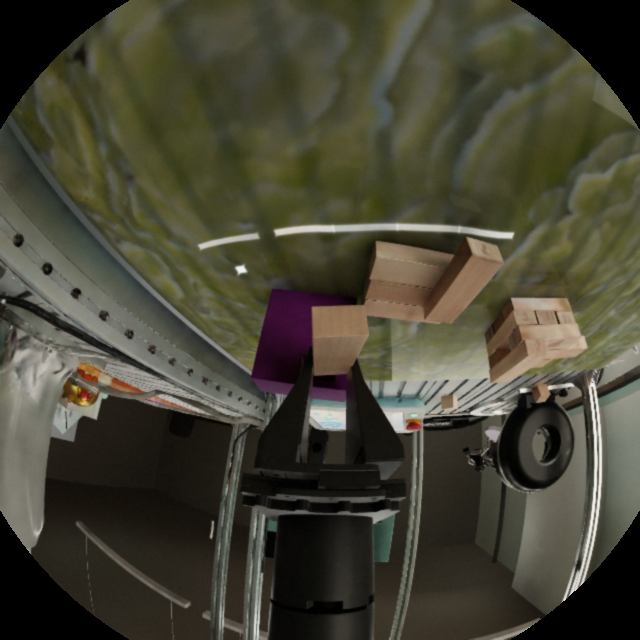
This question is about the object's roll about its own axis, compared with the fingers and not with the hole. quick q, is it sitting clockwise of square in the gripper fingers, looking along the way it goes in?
no

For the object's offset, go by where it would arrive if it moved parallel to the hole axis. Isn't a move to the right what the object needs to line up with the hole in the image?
No

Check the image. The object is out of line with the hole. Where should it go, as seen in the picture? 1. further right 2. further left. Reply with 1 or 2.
2

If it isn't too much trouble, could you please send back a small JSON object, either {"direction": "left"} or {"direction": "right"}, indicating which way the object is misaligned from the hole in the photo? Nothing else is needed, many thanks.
{"direction": "right"}

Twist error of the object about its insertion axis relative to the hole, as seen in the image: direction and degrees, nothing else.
counterclockwise 10°

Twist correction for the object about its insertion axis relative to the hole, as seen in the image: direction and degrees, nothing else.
clockwise 10°

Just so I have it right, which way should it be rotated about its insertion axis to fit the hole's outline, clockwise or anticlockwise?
Clockwise

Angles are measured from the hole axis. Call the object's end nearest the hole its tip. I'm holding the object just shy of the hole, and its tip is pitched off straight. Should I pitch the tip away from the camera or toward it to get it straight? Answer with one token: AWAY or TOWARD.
TOWARD

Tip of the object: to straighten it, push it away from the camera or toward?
Toward

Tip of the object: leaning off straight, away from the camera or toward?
Away
